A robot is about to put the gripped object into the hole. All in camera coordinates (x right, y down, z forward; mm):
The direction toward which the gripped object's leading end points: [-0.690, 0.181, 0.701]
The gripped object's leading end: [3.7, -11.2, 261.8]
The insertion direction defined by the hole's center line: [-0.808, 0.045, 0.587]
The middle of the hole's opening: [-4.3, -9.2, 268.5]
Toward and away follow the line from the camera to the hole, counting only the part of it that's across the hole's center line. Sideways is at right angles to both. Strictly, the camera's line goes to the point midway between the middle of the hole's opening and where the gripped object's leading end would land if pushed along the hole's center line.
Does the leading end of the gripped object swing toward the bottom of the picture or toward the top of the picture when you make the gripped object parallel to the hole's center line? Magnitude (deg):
up, 8.6°
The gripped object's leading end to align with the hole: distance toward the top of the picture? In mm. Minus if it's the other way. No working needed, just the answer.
-1.6
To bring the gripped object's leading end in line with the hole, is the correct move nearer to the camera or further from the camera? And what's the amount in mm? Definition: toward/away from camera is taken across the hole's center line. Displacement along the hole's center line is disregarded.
further, 0.6 mm
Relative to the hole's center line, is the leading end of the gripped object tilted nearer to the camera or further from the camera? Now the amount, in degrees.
further, 8.7°
